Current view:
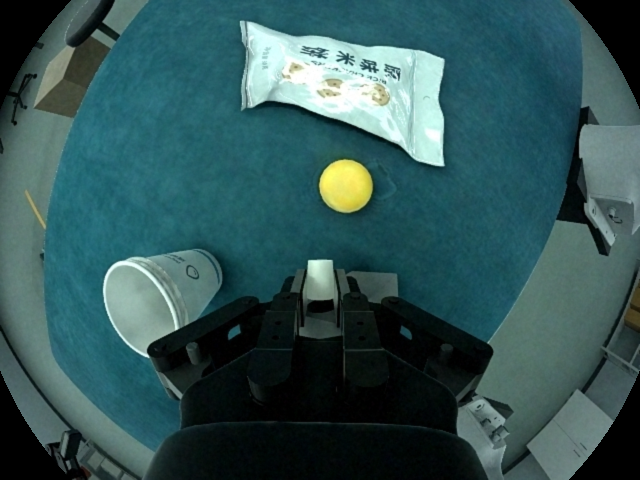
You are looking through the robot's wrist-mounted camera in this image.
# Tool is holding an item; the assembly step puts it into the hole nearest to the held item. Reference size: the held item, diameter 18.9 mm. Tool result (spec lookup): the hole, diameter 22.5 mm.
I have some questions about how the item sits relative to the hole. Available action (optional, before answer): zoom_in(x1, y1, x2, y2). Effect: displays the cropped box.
zoom_in(270, 230, 370, 330)
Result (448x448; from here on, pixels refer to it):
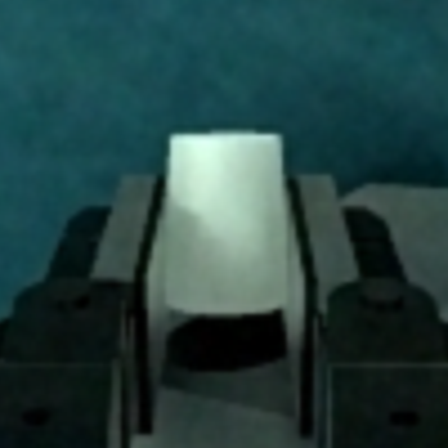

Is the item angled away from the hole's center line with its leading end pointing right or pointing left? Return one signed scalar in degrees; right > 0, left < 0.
-8

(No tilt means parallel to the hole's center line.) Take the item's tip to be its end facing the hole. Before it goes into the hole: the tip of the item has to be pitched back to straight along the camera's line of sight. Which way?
Away from the lens

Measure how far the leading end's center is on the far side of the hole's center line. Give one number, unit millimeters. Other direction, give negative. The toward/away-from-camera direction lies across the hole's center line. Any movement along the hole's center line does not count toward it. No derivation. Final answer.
-0.1
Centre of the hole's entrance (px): (234, 337)
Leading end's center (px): (226, 301)
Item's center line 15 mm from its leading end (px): (225, 200)
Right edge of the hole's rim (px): (309, 325)
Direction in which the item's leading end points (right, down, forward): [0.01, 1.00, -0.03]
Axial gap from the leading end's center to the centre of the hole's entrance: 6.0 mm
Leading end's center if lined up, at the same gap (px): (228, 300)
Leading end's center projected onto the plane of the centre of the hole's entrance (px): (232, 338)
